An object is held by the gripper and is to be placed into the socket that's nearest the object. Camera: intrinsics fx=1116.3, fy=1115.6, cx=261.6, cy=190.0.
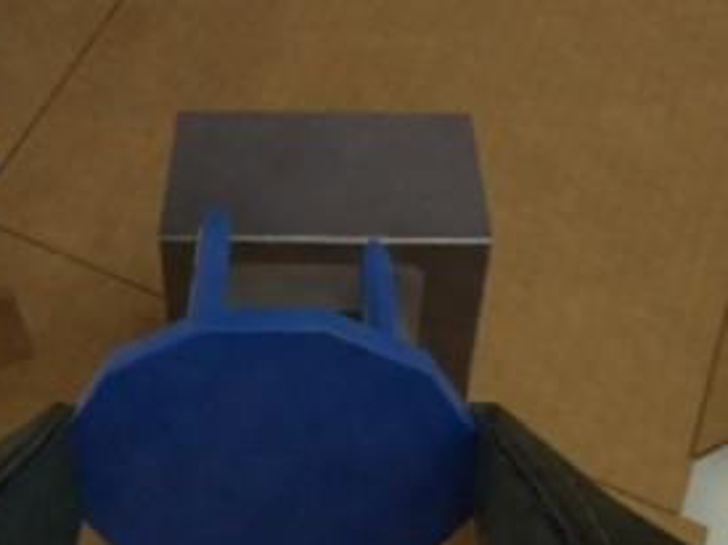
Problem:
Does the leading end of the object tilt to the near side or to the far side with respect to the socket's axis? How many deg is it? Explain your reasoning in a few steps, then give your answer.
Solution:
If it were straight, the object would be seen about 46° from end-on
It's seen about 40° from end-on
Its tail end leans 46 - 40 = 6° to the near side, so its leading end points to the far side
So: 6° to the far side
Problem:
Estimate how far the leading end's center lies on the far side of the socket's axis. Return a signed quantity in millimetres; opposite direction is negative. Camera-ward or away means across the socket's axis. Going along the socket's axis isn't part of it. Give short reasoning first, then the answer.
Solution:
Leading end at (277, 286), socket at (309, 341)
Gap along the axis ≈ 7.6 mm
Pushed straight in, it lands at (278, 252)
Its miss has a component of 87.6 px to the near side
Scale that way ≈ 4.19 px/mm
Offset = 87.6 / 4.19 = 20.9 mm
So: -20.9
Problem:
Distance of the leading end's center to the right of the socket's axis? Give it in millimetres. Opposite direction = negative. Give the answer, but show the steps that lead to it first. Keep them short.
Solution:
Leading end at (277, 286), socket at (309, 341)
Gap along the axis ≈ 7.6 mm
Pushed straight in, it lands at (278, 252)
Its miss has a component of 32.6 px left
Scale that way ≈ 6.03 px/mm
Offset = 32.6 / 6.03 = 5.4 mm
So: -5.4
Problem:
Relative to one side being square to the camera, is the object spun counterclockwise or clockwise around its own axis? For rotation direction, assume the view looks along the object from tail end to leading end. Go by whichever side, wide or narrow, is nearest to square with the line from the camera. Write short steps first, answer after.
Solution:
Across its leading end, its midline runs from (192, 269) to (360, 303)
Square to the camera, that would run from (190, 284) to (363, 289)
So it's rolled about 12° clockwise
So: Clockwise
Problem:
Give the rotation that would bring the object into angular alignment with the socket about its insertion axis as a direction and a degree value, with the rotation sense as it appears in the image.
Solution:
anticlockwise 14 deg
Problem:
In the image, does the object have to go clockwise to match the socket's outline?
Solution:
No.
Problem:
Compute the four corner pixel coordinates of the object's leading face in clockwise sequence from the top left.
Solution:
(209, 201), (385, 238), (337, 363), (176, 332)
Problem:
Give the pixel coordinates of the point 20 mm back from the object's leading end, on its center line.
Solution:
(274, 379)
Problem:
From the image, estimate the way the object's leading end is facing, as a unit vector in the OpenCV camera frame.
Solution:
[0.03, -0.58, 0.81]
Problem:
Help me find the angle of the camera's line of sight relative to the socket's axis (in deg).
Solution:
48
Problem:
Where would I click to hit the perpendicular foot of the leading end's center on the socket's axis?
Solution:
(309, 375)
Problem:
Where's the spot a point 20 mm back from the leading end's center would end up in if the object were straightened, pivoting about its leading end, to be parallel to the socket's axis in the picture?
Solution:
(273, 388)
